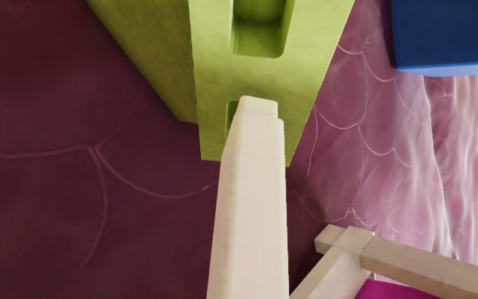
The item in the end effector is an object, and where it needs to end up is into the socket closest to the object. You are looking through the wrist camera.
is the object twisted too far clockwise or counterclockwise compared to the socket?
clockwise

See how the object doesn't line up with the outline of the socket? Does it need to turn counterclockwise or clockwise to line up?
counterclockwise

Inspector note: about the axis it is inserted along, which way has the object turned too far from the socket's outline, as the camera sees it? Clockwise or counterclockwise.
clockwise

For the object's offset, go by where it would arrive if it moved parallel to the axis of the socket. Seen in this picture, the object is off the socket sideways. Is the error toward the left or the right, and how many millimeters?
Toward the right, 2.3 mm

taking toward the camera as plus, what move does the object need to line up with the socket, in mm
-19.3 mm

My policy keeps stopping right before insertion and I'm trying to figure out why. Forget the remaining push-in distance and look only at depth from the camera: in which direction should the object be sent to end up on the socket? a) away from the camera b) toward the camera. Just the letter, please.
a

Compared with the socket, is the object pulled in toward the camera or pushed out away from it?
Pulled in
